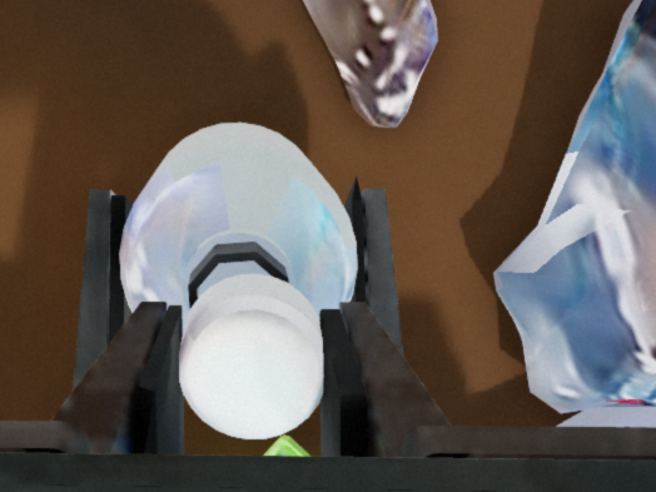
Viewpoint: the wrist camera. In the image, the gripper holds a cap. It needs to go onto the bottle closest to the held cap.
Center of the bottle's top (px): (239, 302)
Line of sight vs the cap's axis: 20°
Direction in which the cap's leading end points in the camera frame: [0.06, -0.13, 0.99]

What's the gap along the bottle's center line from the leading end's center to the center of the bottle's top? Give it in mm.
Can't tell exactly when looking along the axis: probably 0 to 5 mm. A side view would settle it.
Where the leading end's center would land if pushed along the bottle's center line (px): (252, 337)
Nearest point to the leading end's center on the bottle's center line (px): (239, 306)

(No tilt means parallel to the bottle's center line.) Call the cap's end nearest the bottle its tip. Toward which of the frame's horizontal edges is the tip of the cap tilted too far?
Toward the top edge

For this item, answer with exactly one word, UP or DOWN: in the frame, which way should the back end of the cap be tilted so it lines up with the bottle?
UP

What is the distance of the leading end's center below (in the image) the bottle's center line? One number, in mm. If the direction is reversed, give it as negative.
6

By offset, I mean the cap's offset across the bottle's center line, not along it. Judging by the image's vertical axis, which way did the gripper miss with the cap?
Down
